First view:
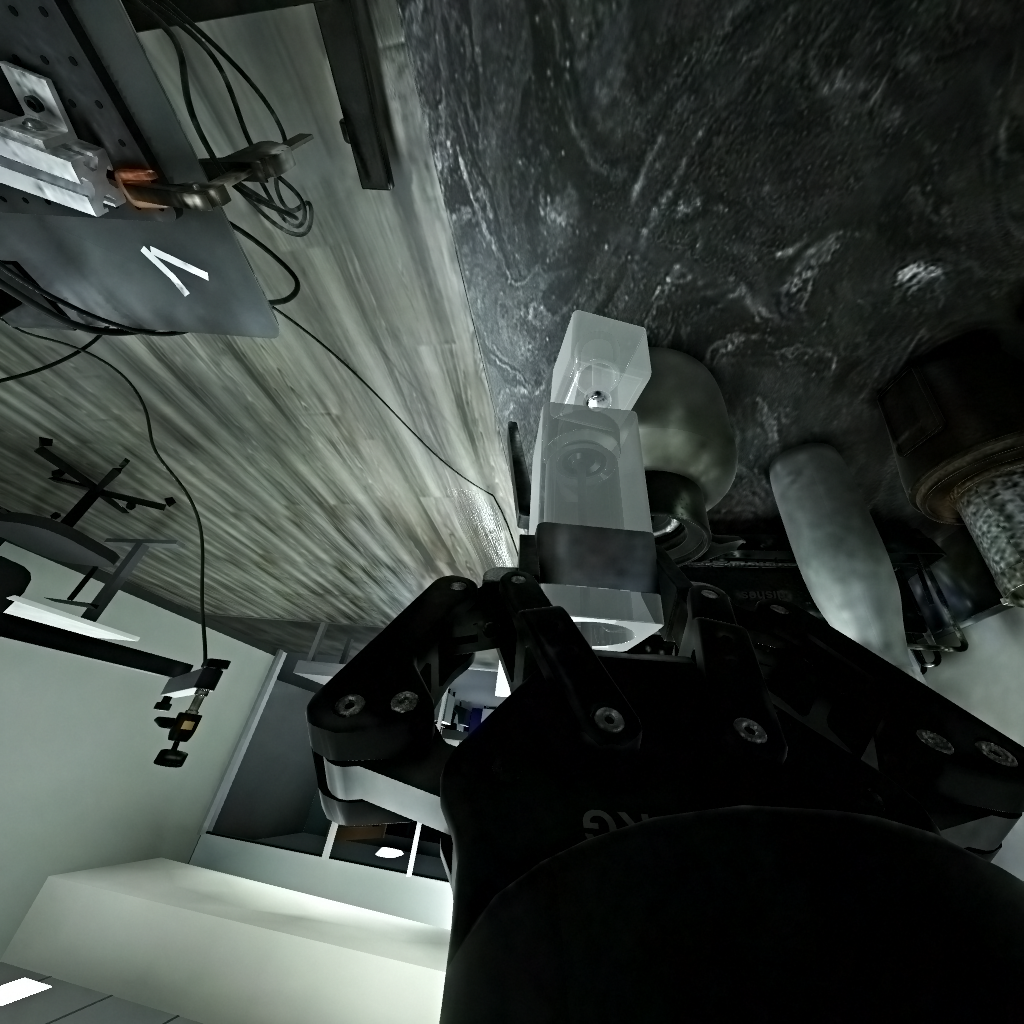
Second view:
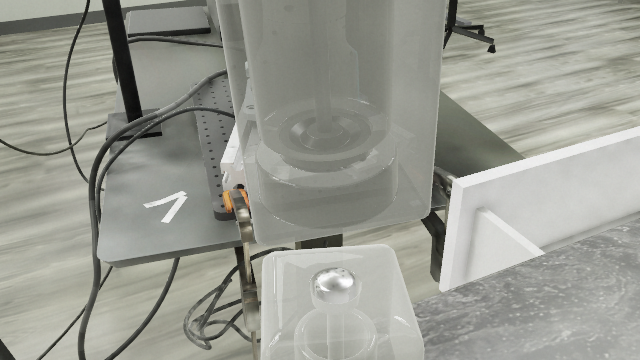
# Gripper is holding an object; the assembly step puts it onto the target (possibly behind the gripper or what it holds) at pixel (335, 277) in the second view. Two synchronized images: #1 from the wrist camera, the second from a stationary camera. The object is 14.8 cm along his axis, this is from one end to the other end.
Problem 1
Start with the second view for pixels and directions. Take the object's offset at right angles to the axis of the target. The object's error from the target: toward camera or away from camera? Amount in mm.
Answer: Away from camera, 9 mm.
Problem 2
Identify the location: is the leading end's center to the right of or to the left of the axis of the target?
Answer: left
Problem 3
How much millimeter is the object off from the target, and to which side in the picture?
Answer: 2 mm to the left
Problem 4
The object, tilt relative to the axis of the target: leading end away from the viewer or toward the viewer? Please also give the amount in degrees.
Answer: away, 3°
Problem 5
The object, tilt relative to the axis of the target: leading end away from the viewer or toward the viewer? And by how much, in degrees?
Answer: away, 3°
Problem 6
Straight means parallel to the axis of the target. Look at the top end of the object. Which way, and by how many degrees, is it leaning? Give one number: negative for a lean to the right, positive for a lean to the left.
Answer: +2°
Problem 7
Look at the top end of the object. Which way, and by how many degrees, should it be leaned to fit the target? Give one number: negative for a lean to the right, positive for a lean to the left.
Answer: -2°
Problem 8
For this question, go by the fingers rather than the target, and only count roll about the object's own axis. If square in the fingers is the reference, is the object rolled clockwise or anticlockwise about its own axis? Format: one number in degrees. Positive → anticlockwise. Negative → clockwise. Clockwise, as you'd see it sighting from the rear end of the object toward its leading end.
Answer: -3
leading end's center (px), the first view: [580, 437]
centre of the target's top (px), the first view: [597, 405]
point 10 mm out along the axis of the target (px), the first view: [597, 417]
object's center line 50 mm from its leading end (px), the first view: [582, 517]
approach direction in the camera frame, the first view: [0.12, -0.82, 0.56]
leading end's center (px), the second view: [327, 183]
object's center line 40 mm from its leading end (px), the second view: [320, 54]
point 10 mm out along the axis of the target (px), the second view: [335, 252]
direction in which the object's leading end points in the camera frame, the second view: [0.06, 0.82, 0.57]
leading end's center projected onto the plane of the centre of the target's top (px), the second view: [329, 258]
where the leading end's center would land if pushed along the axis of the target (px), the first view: [581, 402]
